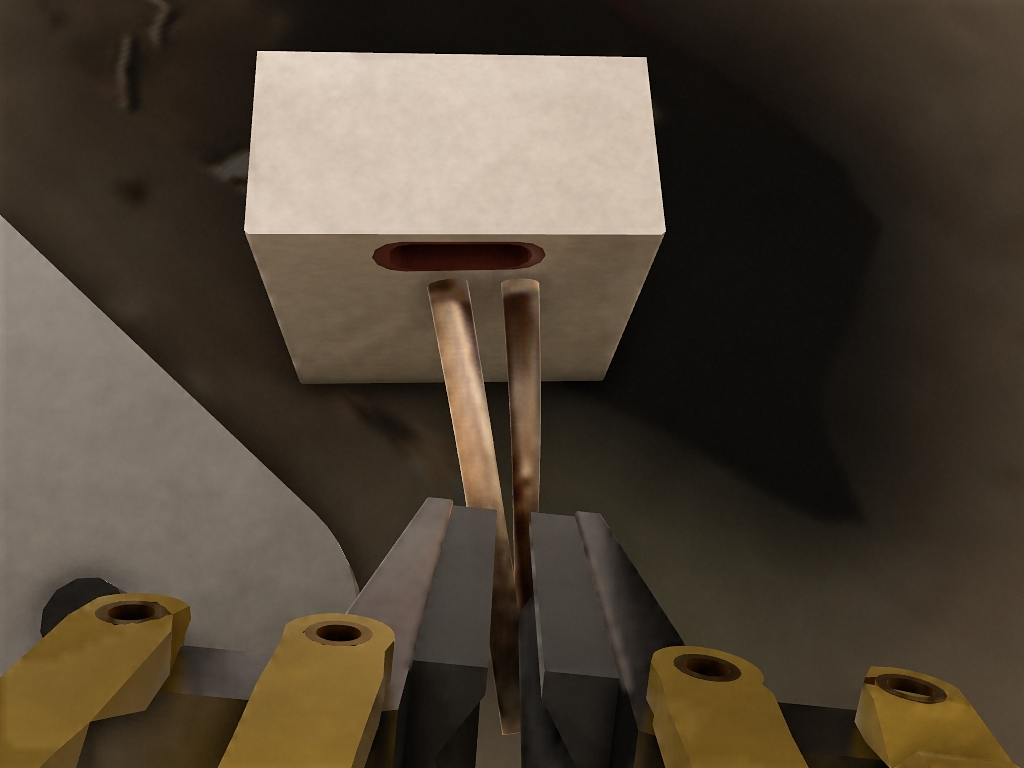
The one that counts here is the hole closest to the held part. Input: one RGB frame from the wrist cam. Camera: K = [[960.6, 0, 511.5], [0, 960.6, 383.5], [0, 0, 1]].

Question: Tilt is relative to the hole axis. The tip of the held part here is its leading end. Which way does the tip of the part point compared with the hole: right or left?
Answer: Left

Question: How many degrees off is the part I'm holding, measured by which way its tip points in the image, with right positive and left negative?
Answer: -4°

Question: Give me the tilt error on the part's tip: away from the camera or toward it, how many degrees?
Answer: Away from the camera, 2°

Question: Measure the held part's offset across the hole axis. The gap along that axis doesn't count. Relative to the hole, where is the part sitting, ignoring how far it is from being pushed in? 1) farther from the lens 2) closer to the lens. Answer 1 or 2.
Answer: 1

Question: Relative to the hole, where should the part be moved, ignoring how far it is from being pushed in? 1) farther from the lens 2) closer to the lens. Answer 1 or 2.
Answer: 2

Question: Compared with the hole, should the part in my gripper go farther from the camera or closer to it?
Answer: It should go closer to the camera.

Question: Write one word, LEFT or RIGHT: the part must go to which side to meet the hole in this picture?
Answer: LEFT
